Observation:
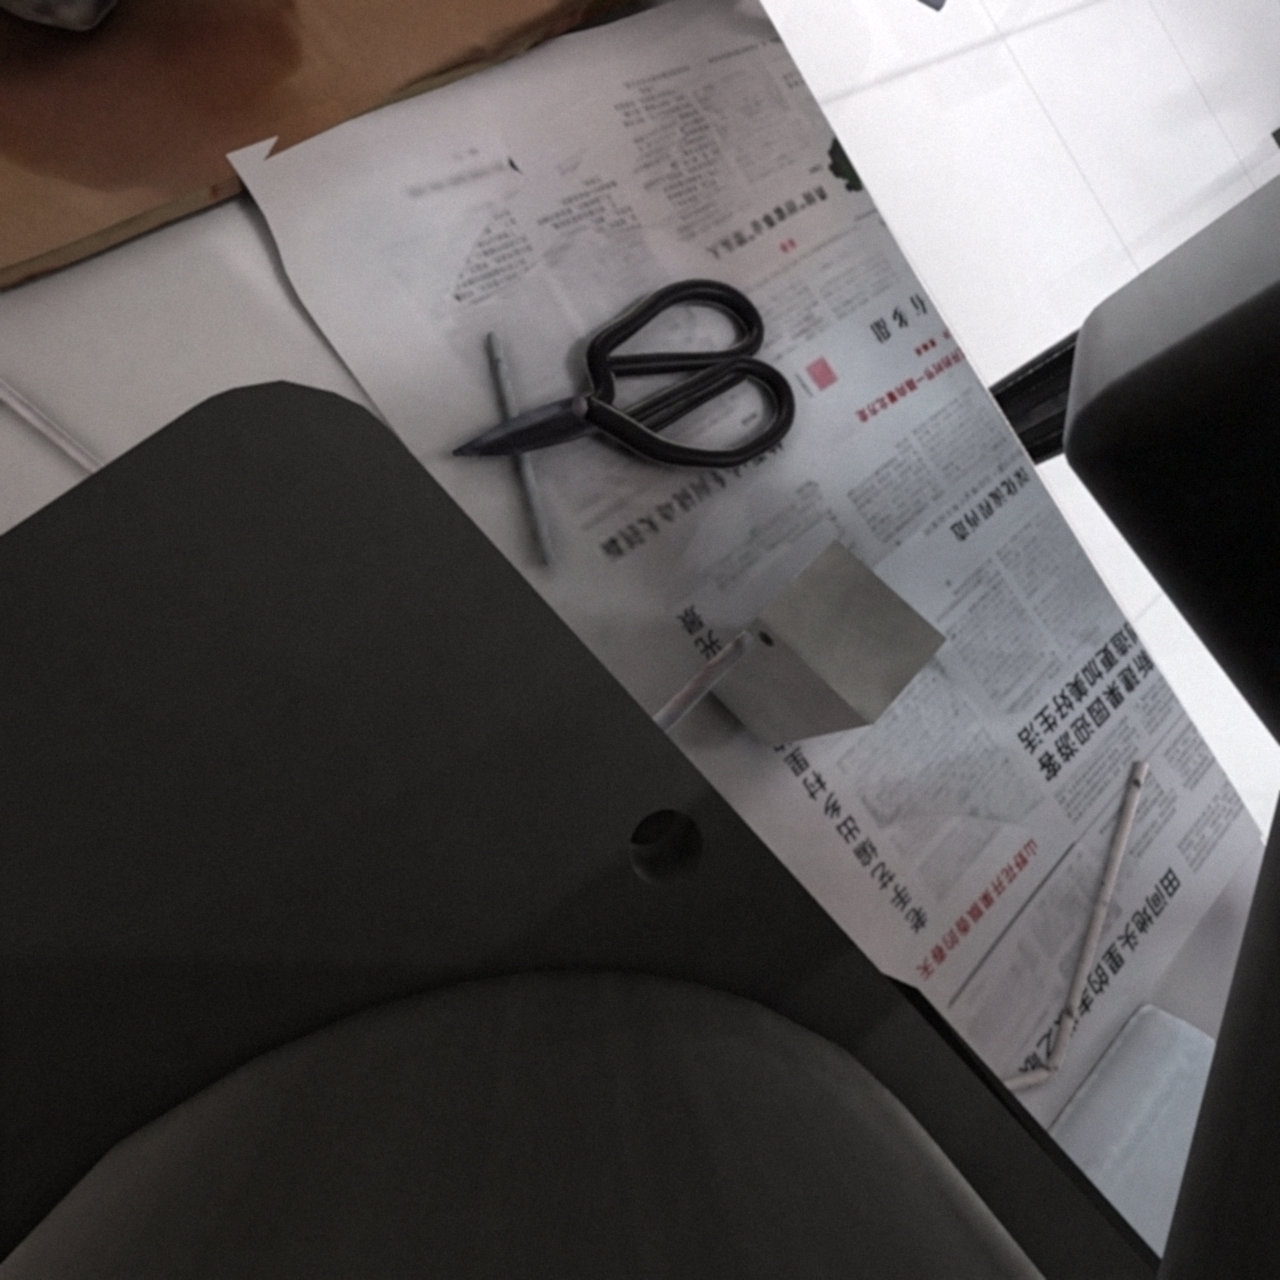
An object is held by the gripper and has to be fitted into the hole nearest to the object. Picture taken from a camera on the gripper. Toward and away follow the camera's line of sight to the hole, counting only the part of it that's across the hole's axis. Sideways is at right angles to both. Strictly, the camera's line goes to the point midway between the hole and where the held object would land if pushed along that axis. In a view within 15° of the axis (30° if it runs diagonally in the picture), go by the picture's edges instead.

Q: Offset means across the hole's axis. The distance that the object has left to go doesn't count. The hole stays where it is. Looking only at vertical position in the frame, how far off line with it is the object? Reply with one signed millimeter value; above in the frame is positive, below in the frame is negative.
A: +3 mm
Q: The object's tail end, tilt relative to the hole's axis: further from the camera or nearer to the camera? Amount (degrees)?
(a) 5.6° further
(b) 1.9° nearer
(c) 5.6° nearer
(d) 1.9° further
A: a
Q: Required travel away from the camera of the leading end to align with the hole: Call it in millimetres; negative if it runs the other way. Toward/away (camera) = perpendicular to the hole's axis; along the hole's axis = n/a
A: 6
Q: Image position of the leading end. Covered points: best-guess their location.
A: (750, 637)
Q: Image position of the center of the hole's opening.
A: (765, 638)
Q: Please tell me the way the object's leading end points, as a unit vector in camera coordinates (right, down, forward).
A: [0.72, -0.67, 0.16]
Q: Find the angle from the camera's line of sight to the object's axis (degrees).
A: 71.3°
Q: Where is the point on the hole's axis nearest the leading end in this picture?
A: (752, 651)
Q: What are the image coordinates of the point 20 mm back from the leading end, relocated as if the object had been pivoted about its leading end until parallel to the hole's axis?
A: (699, 686)
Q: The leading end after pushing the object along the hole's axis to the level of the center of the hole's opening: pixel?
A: (763, 623)
